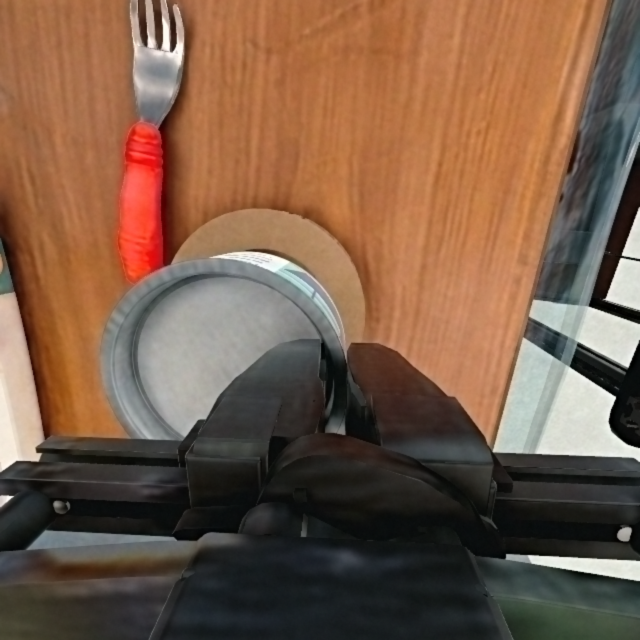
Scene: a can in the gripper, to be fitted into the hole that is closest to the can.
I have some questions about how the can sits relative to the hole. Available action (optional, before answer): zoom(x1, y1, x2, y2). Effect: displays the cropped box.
zoom(60, 200, 430, 570)
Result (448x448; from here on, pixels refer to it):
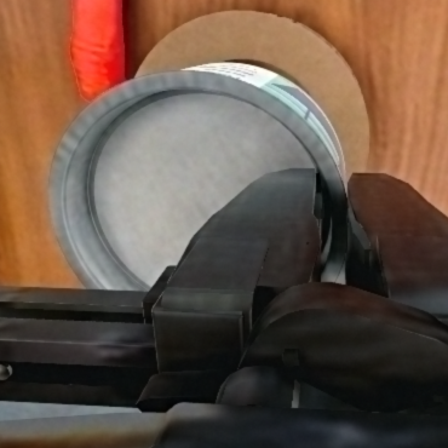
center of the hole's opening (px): [245, 140]
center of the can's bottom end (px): [233, 175]
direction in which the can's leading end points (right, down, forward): [0.07, -0.28, 0.96]
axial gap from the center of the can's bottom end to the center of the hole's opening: 56.5 mm
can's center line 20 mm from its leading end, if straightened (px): [212, 203]
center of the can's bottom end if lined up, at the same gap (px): [201, 190]
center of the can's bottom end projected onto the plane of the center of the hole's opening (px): [267, 128]

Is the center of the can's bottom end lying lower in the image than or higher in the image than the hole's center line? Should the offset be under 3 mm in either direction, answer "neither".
higher

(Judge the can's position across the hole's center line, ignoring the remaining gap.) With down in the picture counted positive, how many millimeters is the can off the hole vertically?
-5.2 mm

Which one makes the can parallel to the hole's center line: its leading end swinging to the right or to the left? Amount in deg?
0°

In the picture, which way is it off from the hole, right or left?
right
